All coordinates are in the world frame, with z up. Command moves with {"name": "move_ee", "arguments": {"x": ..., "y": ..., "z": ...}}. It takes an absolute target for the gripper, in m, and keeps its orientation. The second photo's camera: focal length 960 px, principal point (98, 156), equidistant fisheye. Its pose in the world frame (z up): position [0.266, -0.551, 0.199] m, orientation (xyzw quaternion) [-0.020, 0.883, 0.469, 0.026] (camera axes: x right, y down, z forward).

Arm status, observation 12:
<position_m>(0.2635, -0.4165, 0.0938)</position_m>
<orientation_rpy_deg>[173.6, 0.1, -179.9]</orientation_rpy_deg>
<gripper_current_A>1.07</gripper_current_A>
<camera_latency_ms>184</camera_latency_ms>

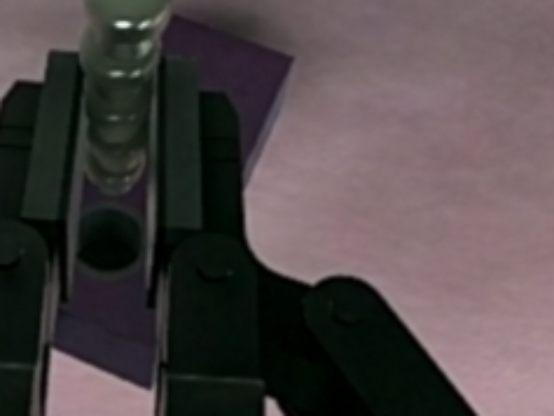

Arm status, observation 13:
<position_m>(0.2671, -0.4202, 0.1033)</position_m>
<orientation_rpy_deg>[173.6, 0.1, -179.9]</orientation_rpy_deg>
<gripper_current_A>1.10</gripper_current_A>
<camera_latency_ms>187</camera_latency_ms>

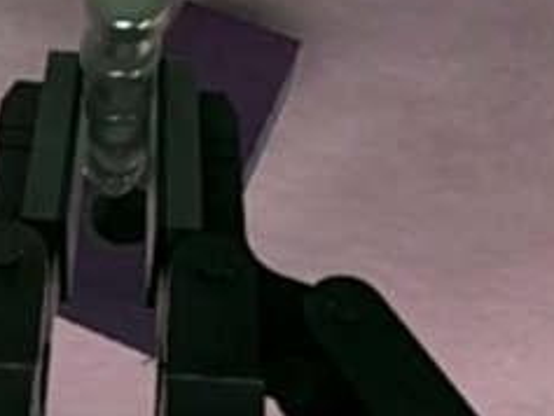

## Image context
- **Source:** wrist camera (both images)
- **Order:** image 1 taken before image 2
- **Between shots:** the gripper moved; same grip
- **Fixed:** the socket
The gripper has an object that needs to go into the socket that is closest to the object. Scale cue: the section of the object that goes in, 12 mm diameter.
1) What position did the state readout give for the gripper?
(0.2671, -0.4202, 0.1033)
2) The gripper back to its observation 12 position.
{"name": "move_ee", "arguments": {"x": 0.2635, "y": -0.4165, "z": 0.0938}}
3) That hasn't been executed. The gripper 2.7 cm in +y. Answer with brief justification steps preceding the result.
Now at (0.2671, -0.4202, 0.1033)
Move by (0.0000, 0.0270, 0.0000)
x: 0.2671 + 0.0000 = 0.2671
y: -0.4202 + 0.0270 = -0.3932
z: 0.1033 + 0.0000 = 0.1033
So: {"name": "move_ee", "arguments": {"x": 0.2671, "y": -0.3932, "z": 0.1033}}
